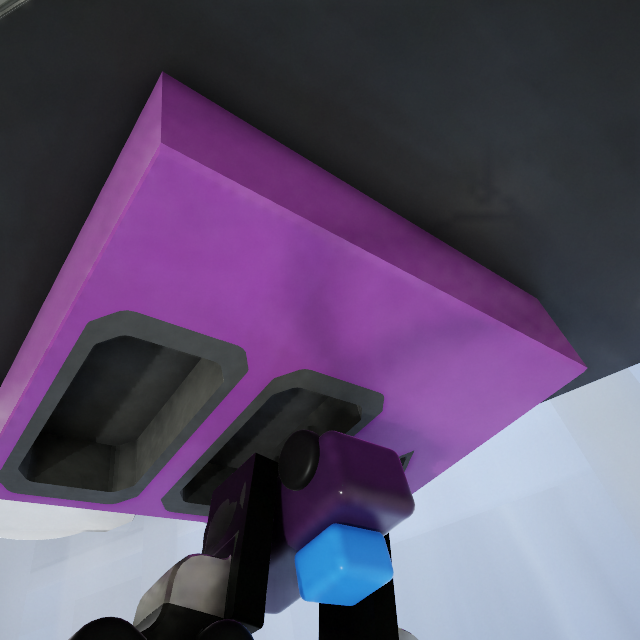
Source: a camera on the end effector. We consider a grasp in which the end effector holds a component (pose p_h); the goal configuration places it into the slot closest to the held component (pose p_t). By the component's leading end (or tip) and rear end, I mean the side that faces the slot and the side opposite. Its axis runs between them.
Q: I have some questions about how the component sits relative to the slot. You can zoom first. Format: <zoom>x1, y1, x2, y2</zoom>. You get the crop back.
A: <zoom>140, 270, 510, 640</zoom>
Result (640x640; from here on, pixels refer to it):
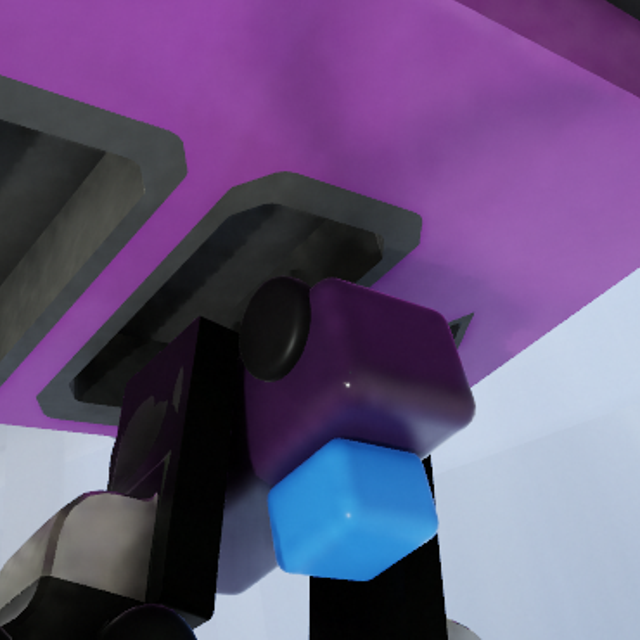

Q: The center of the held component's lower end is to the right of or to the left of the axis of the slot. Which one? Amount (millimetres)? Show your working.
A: Leading end at [265, 370], slot at [221, 323]
Gap along the axis ≈ 9.5 mm
Pushed straight in, it lands at [256, 317]
Its miss has a component of 35.2 px to the right
Scale that way ≈ 6.17 px/mm
Offset = 35.2 / 6.17 = 5.7 mm
Answer: Right, 5.7 mm

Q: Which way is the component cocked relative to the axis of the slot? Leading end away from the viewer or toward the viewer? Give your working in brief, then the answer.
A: Leading end at [265, 370]
30 mm back along its center line: [299, 571]
If it were straight, that would be at [302, 576]
The difference has a component of 4.6 px toward the viewer
At about 2.36 px/mm, that's 4.6 / 2.36 = 1.9 mm
Its rear end leans asin(1.9 / 30) = 4° that way, so its leading end points away from the viewer
Answer: Away

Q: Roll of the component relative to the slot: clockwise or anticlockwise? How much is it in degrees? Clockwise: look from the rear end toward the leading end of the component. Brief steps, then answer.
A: Across its leading end, its midline runs from [188, 351] to [335, 387]
Matched to the slot, that would run from [187, 352] to [336, 386]
So it's rolled about 1° clockwise
Answer: Clockwise, 1°
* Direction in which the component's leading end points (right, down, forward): [-0.19, -0.65, 0.74]
